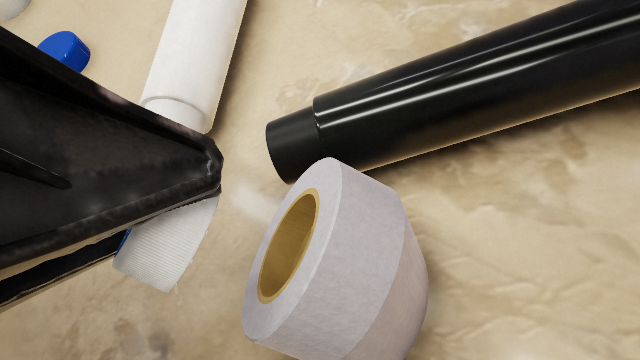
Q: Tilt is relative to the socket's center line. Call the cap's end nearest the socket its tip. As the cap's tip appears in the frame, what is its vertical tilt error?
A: Tip tilted down
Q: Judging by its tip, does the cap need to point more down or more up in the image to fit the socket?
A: up
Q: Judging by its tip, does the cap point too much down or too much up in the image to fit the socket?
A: down
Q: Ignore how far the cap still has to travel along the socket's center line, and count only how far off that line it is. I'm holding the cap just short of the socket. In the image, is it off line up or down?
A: down
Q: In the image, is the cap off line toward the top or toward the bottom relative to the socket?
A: Toward the bottom
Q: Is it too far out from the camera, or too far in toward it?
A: Too far in toward the camera, 2.8 mm.
